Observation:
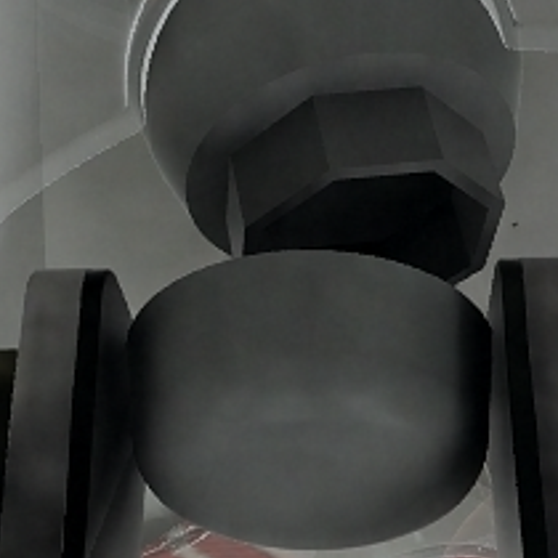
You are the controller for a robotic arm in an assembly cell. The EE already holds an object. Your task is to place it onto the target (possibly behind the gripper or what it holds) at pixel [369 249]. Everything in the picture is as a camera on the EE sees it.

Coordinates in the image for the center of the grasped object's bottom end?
[309, 360]

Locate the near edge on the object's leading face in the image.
[280, 251]

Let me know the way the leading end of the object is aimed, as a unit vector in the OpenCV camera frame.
[0.03, -0.85, 0.52]

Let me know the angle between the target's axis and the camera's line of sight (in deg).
55

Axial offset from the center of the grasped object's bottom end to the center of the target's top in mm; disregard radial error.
11.5 mm

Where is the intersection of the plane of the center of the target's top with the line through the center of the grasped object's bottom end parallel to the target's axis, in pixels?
[286, 251]

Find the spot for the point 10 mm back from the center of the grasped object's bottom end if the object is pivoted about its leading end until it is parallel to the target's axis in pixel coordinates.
[331, 464]

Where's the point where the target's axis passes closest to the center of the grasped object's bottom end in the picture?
[396, 356]

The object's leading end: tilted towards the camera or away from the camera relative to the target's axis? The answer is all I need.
Away

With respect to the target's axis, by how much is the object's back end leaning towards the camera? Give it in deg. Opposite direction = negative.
2

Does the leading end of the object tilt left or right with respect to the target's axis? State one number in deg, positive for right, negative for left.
10

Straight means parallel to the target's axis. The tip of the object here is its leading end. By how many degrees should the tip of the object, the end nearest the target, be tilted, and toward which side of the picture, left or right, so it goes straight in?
10° to the left

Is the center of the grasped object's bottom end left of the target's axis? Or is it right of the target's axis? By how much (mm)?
7.3 mm left

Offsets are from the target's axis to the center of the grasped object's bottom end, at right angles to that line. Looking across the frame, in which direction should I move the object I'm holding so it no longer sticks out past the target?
To the right.

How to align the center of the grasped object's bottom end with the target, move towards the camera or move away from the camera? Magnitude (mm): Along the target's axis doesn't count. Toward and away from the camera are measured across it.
2.6 mm away
